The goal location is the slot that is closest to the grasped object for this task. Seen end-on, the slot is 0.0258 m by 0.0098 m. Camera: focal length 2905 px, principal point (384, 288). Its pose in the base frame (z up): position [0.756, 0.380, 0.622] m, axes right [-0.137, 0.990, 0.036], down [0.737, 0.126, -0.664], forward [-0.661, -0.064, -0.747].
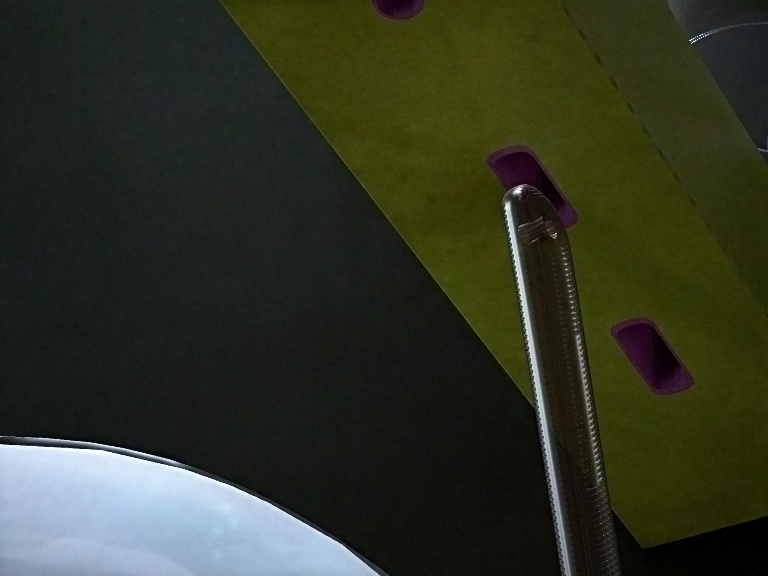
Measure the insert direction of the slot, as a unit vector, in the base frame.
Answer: [-1.00, -0.08, 0.00]

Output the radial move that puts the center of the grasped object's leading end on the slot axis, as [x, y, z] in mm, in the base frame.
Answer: [0.0, 0.5, -0.3]

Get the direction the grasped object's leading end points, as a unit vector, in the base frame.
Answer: [-0.97, -0.23, 0.10]

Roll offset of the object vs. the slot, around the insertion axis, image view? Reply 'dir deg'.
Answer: ccw 4

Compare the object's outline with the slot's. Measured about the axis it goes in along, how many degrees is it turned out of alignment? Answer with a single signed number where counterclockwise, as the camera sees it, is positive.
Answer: +4 degrees

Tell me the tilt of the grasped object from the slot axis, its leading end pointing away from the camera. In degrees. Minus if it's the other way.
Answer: -6

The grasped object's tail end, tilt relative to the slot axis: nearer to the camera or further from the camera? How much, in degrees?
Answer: Further, 6°
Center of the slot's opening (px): (533, 189)
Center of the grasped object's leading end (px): (531, 195)
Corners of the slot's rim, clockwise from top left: (489, 160), (527, 148), (576, 218), (539, 230)
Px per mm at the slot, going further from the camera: 3.0
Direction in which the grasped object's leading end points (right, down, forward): [-0.09, -0.81, 0.58]
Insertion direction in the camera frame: [0.06, -0.74, 0.66]
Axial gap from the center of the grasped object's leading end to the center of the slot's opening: 2 mm
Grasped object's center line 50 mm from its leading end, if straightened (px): (525, 360)
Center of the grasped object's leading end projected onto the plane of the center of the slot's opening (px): (531, 188)
